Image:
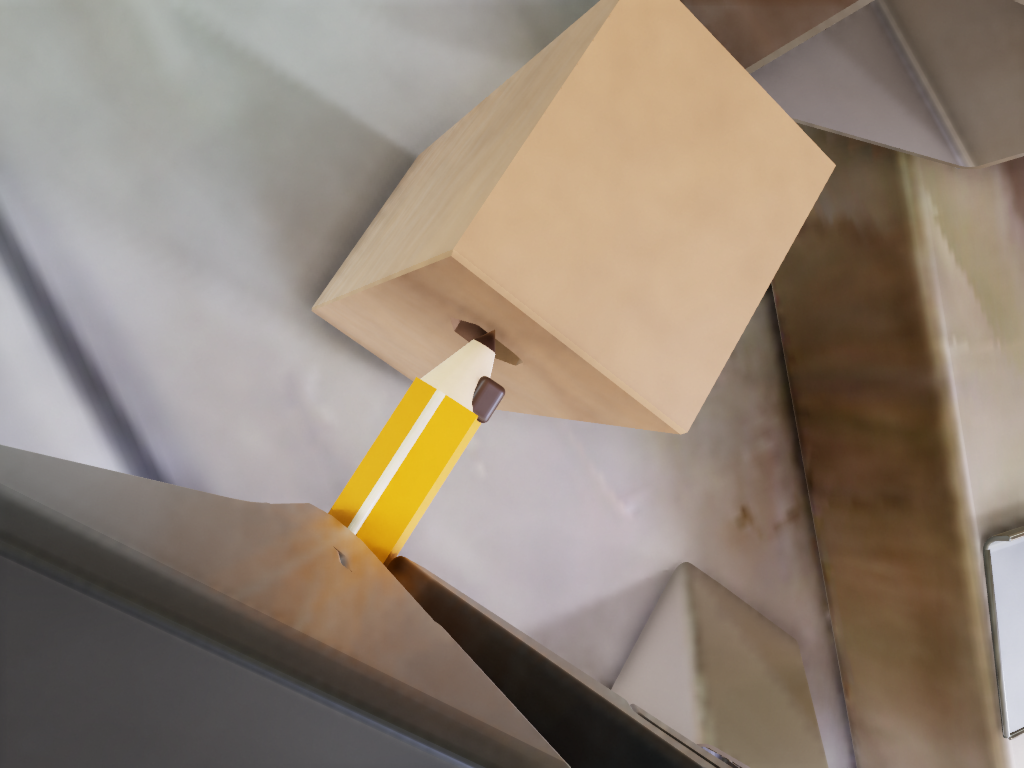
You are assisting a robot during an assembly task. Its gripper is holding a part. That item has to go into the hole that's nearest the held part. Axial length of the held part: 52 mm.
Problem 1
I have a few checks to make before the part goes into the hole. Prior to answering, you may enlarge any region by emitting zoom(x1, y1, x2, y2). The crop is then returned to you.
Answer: zoom(300, 130, 690, 520)
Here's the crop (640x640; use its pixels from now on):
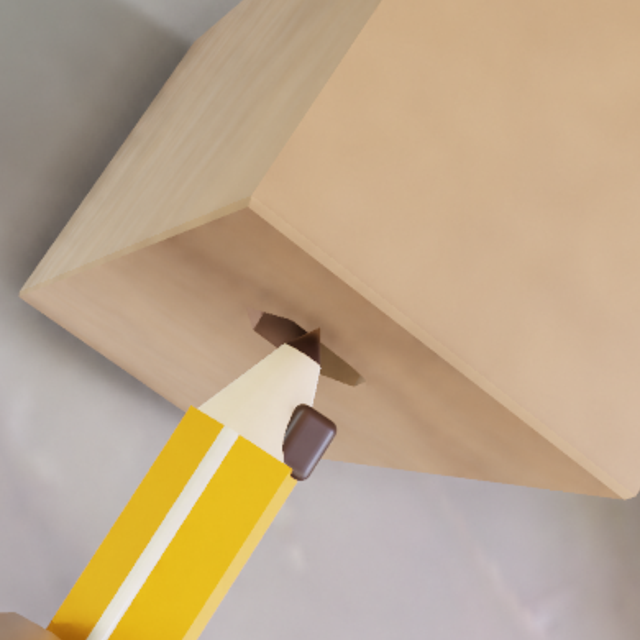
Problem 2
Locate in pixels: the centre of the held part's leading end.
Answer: (320, 327)
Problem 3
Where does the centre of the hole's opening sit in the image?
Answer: (302, 348)
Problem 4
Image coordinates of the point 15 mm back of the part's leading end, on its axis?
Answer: (209, 499)
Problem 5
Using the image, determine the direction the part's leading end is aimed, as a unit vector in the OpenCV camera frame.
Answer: [0.53, -0.84, 0.09]
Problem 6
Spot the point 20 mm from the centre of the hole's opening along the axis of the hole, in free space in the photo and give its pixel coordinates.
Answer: (167, 560)
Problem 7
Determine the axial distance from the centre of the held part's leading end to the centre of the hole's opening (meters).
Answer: 0.0000
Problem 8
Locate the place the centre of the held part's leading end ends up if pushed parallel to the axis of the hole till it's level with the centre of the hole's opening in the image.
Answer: (320, 327)
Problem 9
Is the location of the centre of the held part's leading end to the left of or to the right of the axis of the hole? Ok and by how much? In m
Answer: 0.0003 m right
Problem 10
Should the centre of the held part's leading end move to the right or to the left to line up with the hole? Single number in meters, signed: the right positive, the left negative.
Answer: -0.0003
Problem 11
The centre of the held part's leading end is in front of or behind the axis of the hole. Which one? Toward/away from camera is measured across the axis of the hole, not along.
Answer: in front
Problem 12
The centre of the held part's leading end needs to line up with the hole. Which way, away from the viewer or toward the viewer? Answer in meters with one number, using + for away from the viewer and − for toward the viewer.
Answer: 0.0087
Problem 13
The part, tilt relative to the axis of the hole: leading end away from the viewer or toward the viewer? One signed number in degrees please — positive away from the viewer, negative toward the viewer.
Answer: -7
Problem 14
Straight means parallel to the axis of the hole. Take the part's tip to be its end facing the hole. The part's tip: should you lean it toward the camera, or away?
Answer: away
